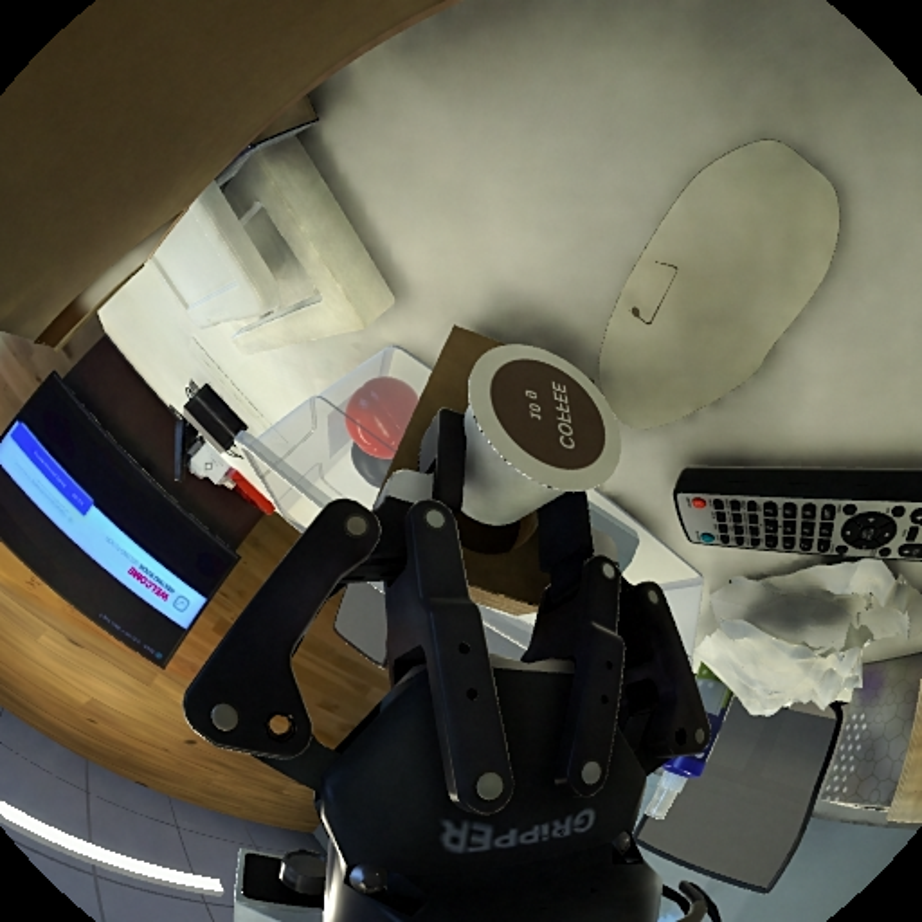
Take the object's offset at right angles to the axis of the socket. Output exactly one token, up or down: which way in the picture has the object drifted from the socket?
up

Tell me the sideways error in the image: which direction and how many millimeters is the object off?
Left, 1 mm

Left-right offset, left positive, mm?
1 mm

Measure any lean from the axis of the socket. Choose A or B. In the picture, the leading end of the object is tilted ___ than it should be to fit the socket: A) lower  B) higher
A

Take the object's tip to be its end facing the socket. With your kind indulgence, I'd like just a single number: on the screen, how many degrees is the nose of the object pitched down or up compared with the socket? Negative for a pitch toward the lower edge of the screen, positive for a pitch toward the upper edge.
-6°

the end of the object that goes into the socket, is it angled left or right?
left

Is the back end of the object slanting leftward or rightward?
It slants rightward.

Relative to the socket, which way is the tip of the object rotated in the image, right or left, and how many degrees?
Left, 10 degrees
